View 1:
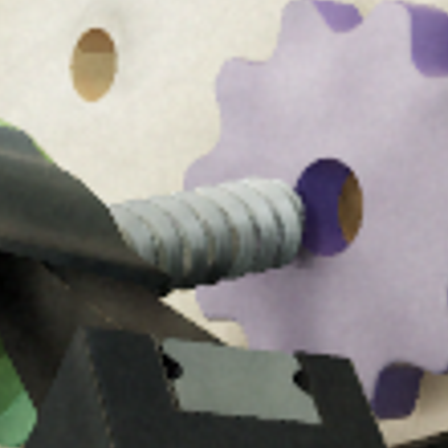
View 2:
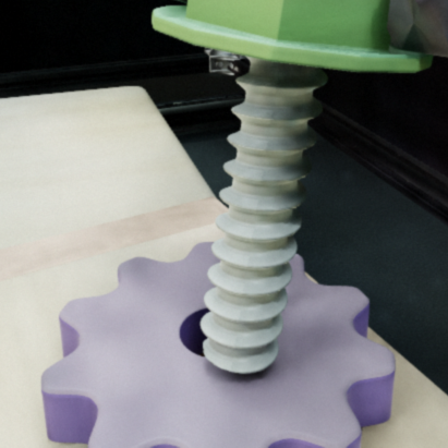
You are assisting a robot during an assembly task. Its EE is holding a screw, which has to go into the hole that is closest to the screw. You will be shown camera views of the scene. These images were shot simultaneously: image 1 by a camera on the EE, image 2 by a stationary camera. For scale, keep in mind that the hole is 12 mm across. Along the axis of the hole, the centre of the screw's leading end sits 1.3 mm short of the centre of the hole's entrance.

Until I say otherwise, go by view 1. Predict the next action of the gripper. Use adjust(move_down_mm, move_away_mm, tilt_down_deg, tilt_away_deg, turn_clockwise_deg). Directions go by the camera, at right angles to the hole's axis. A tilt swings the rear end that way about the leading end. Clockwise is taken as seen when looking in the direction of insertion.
adjust(-2.0, -7.2, -9, 3, 0)
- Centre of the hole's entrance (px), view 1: [325, 207]
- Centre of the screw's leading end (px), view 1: [276, 221]
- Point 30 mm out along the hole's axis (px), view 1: [138, 200]
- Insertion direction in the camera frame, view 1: [0.76, 0.06, 0.65]
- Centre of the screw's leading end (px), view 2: [239, 354]
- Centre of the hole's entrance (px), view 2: [218, 330]
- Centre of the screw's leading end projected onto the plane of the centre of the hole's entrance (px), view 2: [239, 361]
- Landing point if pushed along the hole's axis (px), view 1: [283, 221]
